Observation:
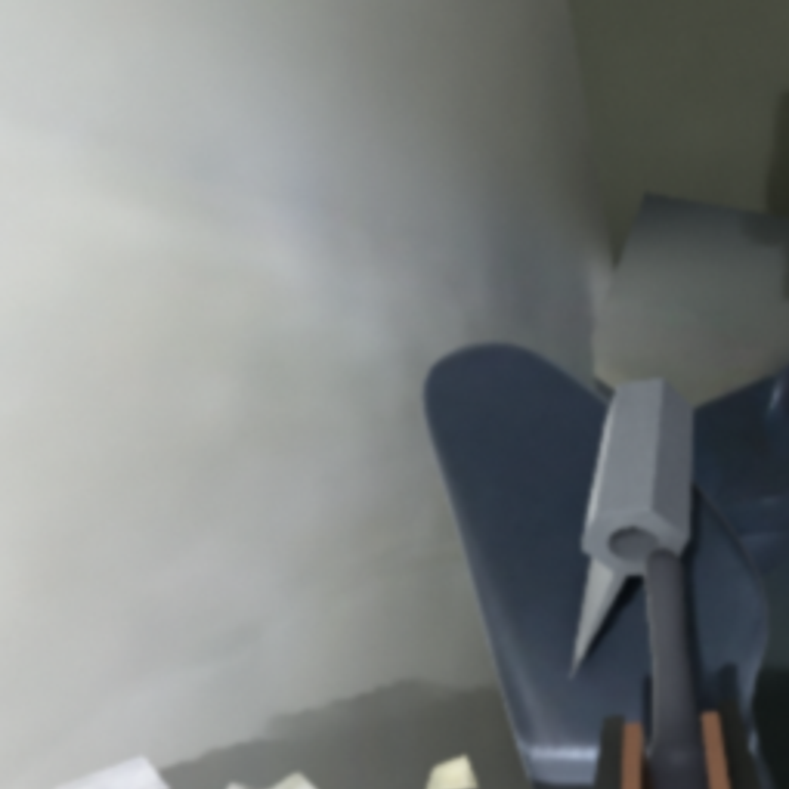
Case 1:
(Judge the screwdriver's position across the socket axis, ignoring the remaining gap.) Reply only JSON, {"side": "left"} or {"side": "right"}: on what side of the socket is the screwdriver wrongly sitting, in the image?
{"side": "right"}

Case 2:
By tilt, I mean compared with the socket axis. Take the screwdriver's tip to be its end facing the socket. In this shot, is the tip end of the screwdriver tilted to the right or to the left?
It's tilted to the left.

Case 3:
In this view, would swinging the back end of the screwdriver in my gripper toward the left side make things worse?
No
